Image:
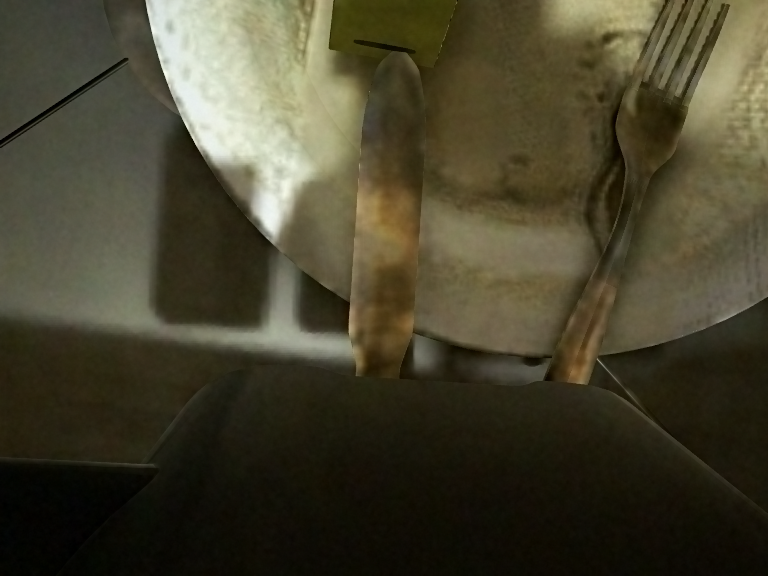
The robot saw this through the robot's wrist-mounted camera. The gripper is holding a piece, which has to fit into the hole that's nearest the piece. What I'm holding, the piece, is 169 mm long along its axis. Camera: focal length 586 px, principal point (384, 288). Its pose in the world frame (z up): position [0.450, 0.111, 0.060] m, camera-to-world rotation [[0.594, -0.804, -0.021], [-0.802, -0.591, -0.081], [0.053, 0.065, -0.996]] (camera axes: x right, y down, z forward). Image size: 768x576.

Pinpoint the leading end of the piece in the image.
(399, 52)

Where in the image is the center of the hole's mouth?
(384, 46)

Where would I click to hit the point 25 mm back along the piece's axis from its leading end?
(392, 142)

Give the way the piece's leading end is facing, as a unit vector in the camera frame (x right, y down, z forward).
[0.08, -1.00, 0.01]

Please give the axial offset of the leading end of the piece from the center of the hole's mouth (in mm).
10.8

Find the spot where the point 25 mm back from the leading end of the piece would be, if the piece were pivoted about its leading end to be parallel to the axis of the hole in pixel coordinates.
(394, 126)

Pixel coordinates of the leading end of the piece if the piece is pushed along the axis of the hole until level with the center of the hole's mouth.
(402, 22)

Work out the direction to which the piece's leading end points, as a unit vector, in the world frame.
[0.85, 0.52, -0.07]

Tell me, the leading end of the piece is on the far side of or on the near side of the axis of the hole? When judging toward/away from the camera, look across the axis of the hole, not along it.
Near side

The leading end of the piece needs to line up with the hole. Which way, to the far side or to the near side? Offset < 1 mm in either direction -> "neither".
Far side

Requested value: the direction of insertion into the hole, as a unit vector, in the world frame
[0.78, 0.46, -0.42]

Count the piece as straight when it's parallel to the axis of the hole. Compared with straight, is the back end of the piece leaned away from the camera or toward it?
Away from the camera

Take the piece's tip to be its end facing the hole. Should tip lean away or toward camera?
away
